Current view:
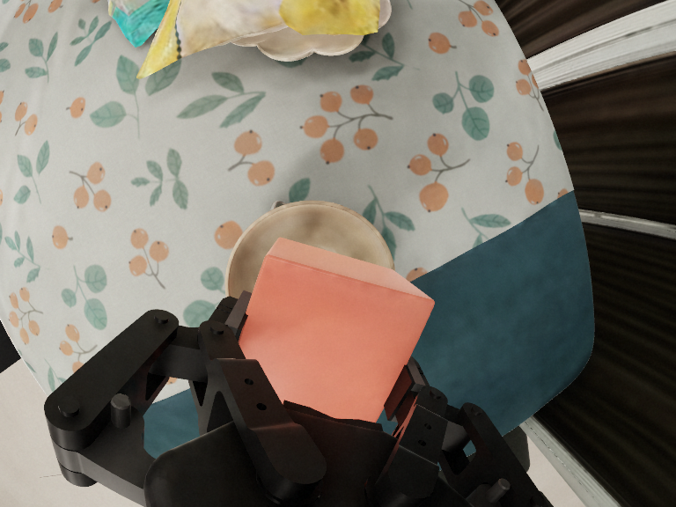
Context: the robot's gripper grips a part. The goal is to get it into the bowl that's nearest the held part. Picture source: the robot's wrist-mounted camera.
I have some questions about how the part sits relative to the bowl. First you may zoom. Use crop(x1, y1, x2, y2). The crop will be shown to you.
crop(150, 140, 490, 480)
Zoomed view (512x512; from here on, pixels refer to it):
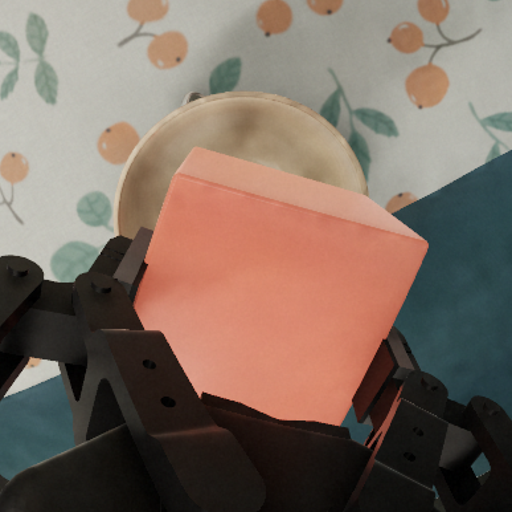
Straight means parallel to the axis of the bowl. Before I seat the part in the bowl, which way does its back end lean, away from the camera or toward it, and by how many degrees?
Toward the camera, by 2 degrees.
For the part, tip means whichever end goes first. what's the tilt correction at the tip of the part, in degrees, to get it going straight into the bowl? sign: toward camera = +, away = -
+2°
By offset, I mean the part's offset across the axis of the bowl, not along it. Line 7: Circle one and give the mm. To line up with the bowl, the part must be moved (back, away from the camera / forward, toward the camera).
Forward, toward the camera, 6 mm
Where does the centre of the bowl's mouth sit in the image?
(243, 225)
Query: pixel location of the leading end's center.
(249, 256)
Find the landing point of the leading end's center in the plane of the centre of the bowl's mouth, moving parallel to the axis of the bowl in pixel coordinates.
(246, 237)
